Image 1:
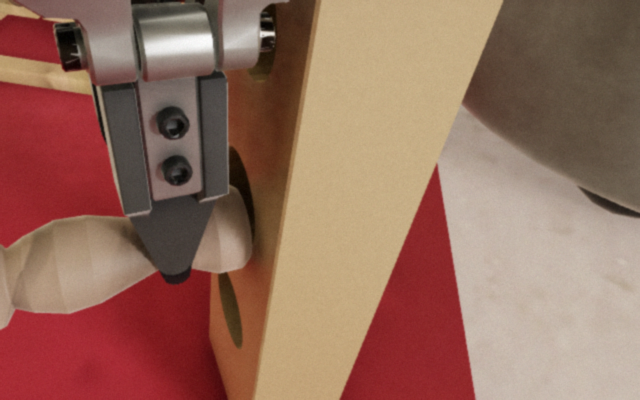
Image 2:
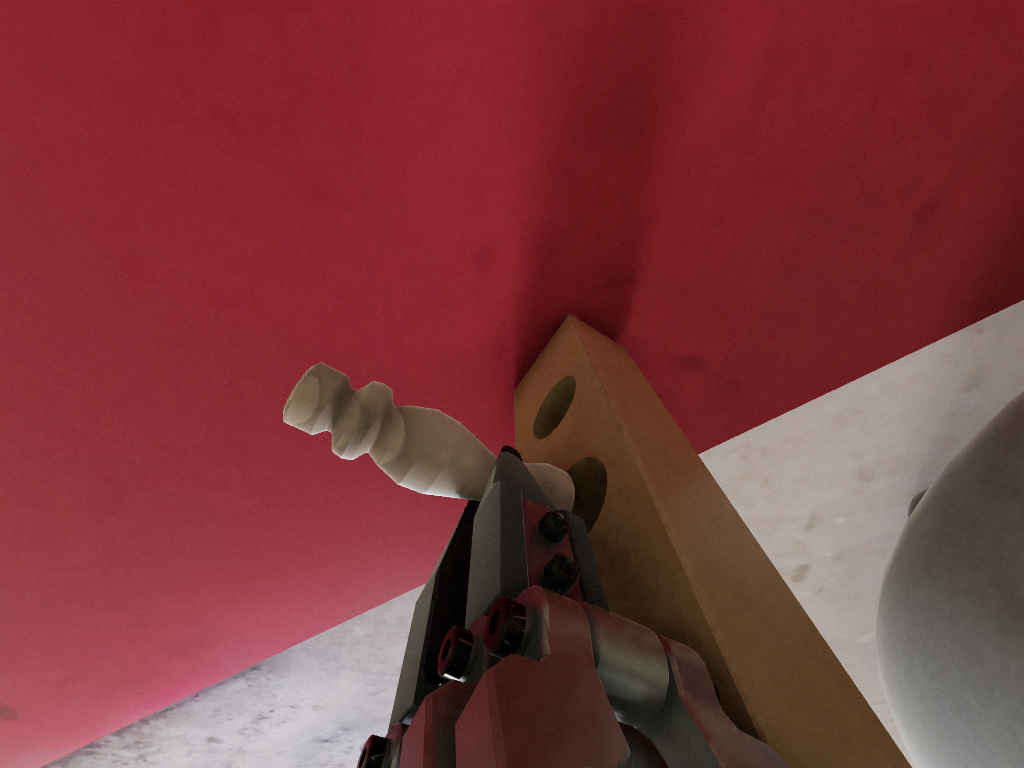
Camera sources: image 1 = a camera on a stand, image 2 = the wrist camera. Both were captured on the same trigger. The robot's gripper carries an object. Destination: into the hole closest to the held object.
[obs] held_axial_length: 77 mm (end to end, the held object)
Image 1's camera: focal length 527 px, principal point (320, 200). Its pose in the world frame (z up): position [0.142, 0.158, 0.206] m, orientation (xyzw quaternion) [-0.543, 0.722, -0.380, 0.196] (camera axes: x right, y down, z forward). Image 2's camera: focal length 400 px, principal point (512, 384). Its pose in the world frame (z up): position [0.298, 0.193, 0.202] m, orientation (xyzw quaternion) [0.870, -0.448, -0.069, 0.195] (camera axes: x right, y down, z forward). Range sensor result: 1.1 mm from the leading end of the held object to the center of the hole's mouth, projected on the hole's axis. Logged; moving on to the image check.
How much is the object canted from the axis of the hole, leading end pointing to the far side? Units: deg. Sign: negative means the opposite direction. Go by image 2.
0
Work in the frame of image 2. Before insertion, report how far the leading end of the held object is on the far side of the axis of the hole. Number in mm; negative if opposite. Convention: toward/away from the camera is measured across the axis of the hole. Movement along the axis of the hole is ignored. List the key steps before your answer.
Image 2: leading end at (553, 510), hole at (572, 502)
Image 1: leading end at (241, 223), hole at (238, 196)
Let g be the gap along the axis, d the offset away from image 2's camera, and s the offset downward in image 2
s ≈ 4.3 mm
In image 2 it looks 4.1 mm out along the axis: 0.87 g + 0.5 d - 0.01 s = 4.1
In image 1 it looks 7.1 mm across the axis (down is positive): 0.99 d + 0.16 s = 7.1
Solving: g = 1.0 mm, d = 6.5 mm
=> 6.5
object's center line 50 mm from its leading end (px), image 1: (31, 262)
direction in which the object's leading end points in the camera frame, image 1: [0.92, -0.17, 0.36]
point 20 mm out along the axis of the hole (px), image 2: (512, 473)
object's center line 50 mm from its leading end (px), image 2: (399, 432)
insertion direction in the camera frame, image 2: [0.85, 0.47, 0.26]
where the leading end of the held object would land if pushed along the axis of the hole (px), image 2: (556, 512)
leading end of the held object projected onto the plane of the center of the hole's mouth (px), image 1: (245, 222)
